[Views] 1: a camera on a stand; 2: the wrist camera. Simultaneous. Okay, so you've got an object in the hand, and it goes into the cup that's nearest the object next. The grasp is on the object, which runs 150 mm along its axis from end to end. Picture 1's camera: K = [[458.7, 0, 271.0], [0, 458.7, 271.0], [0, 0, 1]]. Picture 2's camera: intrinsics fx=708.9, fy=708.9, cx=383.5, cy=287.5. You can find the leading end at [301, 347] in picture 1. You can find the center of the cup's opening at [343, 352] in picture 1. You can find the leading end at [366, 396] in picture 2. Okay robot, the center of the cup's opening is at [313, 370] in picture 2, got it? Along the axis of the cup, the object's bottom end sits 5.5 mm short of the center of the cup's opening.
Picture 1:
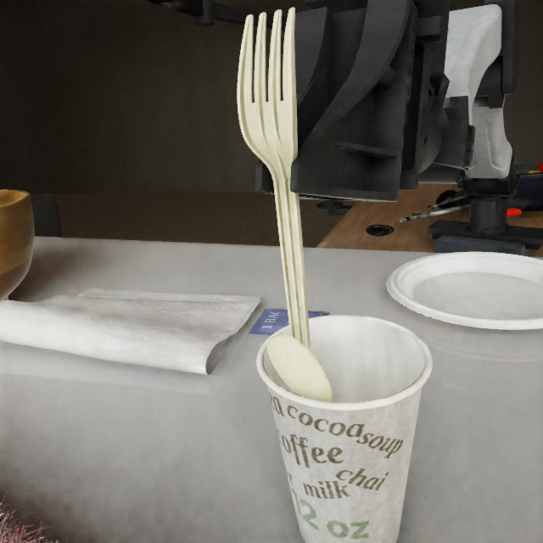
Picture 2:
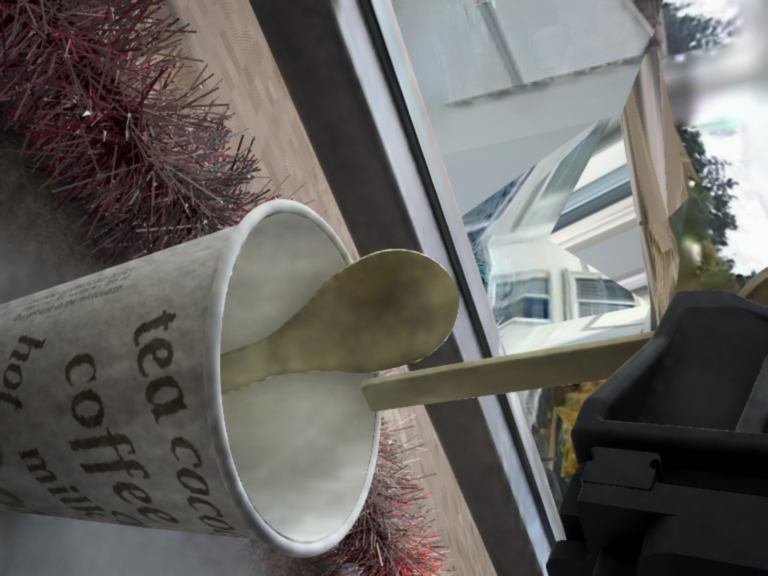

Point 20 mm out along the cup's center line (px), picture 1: [342, 317]
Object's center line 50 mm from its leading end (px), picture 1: [292, 256]
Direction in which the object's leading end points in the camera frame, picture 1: [0.11, 0.90, 0.41]
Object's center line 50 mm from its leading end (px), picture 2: [548, 366]
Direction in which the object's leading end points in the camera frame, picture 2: [-0.93, 0.20, 0.30]
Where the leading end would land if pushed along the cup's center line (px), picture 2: [348, 397]
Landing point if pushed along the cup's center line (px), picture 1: [301, 356]

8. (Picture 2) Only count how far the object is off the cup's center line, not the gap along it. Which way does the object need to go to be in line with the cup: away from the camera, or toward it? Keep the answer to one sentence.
It needs to go toward the camera.

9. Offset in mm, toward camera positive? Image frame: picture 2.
-19.9 mm

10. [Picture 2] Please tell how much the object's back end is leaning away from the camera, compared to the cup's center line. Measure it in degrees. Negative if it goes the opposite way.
+3

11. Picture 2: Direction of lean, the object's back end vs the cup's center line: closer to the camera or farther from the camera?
Farther

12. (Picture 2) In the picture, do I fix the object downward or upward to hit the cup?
Fix it upward in the picture.

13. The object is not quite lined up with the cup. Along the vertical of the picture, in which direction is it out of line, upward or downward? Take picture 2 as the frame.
Downward

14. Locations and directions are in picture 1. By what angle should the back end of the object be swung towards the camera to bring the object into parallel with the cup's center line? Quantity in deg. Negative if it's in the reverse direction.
-4

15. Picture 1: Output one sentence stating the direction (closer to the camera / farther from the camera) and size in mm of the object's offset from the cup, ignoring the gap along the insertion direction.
The object is 2.8 mm closer to the camera.

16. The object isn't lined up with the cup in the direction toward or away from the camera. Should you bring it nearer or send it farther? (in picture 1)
Farther

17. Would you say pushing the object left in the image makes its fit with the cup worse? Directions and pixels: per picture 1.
Yes

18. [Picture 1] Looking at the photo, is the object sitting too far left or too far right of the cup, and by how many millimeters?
Too far left, 21.3 mm
